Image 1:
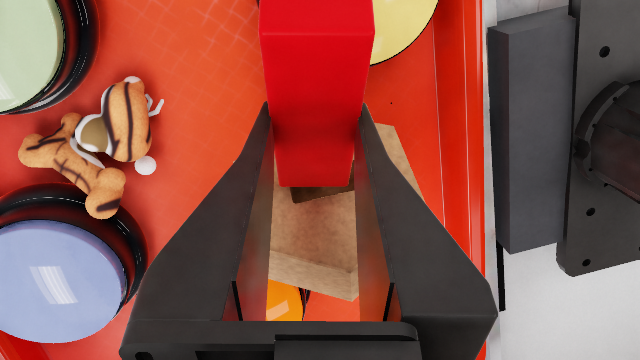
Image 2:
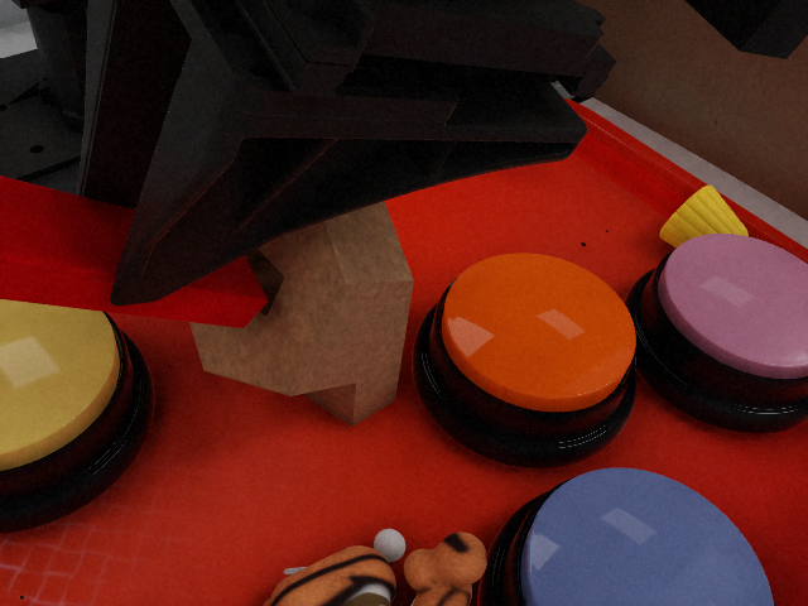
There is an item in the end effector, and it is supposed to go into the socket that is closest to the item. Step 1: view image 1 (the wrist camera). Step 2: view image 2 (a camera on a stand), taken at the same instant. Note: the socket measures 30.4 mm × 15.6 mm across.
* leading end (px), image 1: (313, 172)
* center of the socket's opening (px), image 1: (324, 181)
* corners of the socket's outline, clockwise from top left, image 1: (286, 174), (354, 159), (364, 188), (293, 204)
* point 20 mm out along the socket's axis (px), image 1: (321, 152)
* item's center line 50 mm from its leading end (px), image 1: (314, 103)
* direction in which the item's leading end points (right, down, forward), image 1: [-0.02, 0.43, 0.90]
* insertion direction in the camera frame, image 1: [0.08, 0.56, 0.82]
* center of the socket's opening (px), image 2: (248, 269)
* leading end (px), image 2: (239, 281)
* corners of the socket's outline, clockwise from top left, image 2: (231, 221), (285, 277), (265, 317), (214, 261)
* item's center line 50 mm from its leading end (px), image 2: (93, 253)
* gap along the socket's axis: 5.6 mm
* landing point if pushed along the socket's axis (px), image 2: (253, 280)
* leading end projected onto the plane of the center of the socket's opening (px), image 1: (314, 180)
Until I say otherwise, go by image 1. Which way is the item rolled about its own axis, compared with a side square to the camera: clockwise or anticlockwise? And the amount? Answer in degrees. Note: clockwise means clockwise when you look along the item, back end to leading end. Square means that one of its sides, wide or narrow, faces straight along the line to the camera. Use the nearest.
anticlockwise, 2°
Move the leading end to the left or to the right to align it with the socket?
right
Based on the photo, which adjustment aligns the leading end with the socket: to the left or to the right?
right
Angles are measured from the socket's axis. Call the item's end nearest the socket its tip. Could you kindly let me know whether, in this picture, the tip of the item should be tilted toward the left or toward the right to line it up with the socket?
The tip should be tilted toward the right.
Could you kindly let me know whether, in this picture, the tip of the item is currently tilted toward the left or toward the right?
The tip is tilted toward the left.
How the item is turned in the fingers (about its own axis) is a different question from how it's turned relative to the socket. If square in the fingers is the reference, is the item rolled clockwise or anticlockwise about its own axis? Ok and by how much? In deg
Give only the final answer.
anticlockwise, 1°
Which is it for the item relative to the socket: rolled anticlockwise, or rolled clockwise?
clockwise
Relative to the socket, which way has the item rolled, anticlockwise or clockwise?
clockwise
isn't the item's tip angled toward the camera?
no
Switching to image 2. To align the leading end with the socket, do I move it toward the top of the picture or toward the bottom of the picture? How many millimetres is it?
up, 3.7 mm
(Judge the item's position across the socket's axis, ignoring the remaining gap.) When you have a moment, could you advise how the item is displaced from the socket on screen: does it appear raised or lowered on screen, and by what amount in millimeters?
Lowered, 3.7 mm
